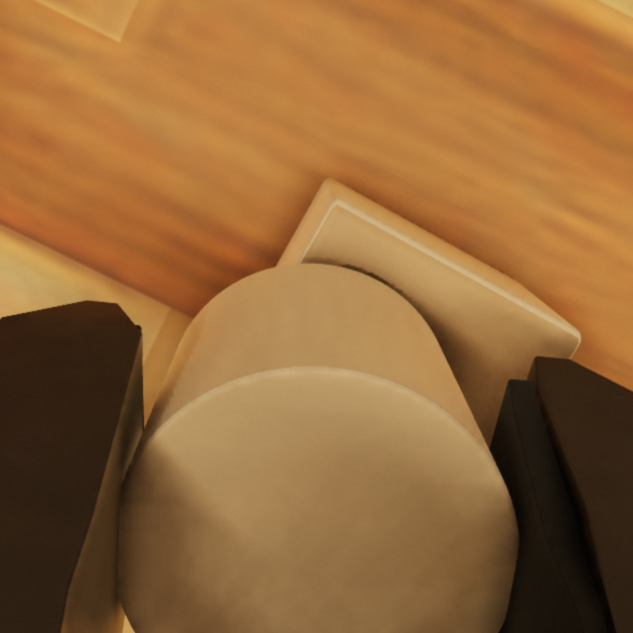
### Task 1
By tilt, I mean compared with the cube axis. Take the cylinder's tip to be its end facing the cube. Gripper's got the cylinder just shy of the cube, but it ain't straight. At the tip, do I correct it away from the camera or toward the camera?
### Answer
Away
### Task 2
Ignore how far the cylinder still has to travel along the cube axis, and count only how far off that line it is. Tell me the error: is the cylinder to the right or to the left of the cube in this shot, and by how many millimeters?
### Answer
To the left, 9 millimeters
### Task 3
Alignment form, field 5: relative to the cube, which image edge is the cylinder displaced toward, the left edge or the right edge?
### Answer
Left edge
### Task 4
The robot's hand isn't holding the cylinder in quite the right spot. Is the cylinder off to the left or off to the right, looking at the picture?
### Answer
It's off to the left.
